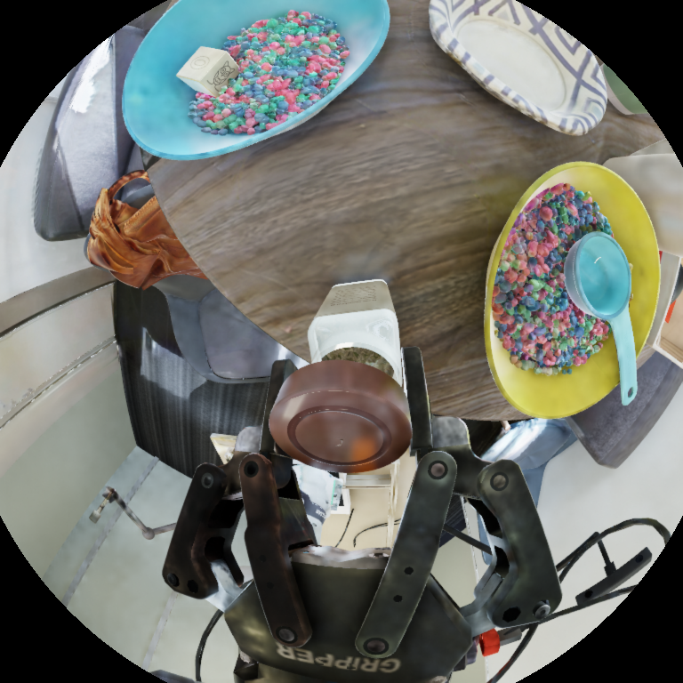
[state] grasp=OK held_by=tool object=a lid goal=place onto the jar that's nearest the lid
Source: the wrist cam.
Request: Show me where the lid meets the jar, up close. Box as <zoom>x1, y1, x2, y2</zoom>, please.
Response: <zoom>230, 300, 450, 520</zoom>
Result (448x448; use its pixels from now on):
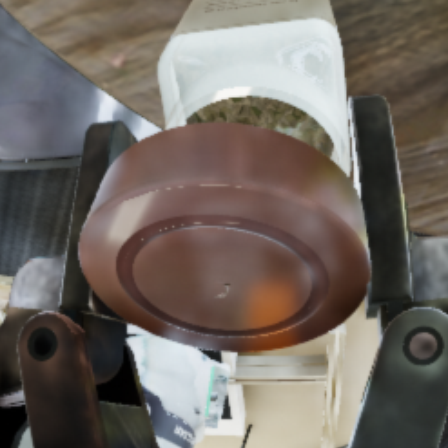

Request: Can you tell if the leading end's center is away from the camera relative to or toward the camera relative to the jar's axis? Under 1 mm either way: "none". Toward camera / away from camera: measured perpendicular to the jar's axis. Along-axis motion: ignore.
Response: Toward

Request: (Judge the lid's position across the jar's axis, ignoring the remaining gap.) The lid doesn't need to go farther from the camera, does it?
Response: Yes, it does.

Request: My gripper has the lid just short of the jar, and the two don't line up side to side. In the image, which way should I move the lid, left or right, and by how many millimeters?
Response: Right, 2.9 mm

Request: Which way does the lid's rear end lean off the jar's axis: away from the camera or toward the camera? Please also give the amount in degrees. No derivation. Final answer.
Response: 8° away

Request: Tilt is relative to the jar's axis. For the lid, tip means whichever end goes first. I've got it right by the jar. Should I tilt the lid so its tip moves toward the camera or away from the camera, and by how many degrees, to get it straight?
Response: Tip away from the camera, 8°
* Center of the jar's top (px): [251, 174]
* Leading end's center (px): [228, 226]
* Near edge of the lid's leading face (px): [241, 121]
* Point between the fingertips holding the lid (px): [241, 124]
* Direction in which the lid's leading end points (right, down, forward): [0.10, -0.55, 0.83]
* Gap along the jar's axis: 18.9 mm
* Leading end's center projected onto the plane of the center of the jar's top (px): [238, 164]
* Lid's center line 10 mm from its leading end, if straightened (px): [222, 267]
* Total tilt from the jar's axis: 8°
